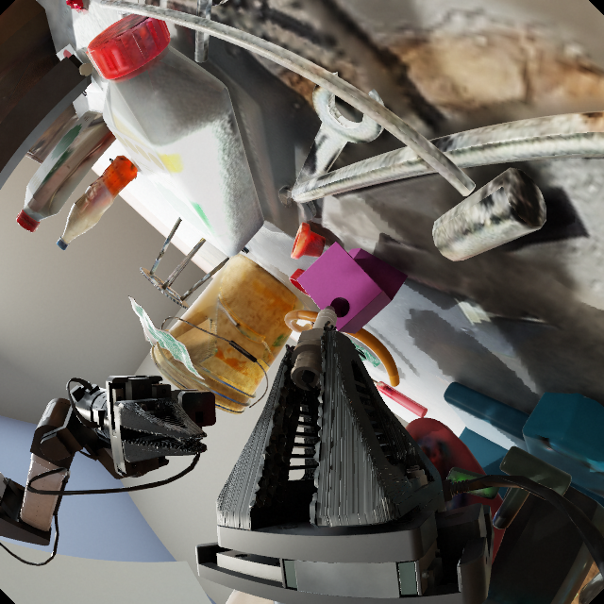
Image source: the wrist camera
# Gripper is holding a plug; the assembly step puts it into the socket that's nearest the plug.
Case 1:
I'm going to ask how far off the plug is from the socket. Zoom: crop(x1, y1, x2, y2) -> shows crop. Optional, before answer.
crop(280, 240, 390, 350)
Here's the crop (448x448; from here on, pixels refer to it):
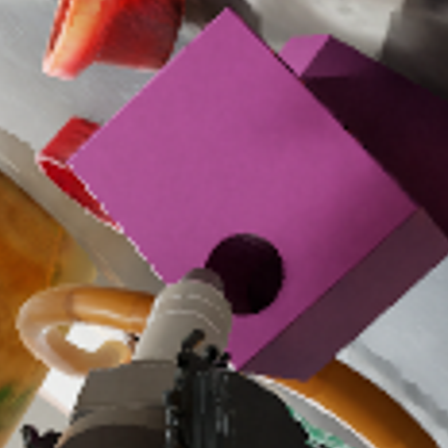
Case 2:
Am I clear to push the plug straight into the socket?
Not yet. Tilt the plug's back end 29° up in the image and 22° away from the camera, pivoting on its leading end. Move the plug 3.4 mm up in the image and 1.3 mm toward the camera. Then push it straight in.
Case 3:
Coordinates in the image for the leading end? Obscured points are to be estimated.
[202, 284]
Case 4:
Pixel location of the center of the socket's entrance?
[243, 274]
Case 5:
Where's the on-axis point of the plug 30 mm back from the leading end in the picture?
[162, 408]
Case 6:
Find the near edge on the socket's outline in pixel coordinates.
[281, 288]
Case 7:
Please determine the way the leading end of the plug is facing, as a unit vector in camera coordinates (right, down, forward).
[0.23, -0.45, 0.86]
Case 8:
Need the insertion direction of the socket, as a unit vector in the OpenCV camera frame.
[0.41, 0.14, 0.90]
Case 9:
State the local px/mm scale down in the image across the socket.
7.0
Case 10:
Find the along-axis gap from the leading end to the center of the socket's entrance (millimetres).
10.7 mm
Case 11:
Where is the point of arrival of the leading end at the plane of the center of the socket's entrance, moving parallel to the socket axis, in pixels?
[226, 293]
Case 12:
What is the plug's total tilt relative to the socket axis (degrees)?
36°
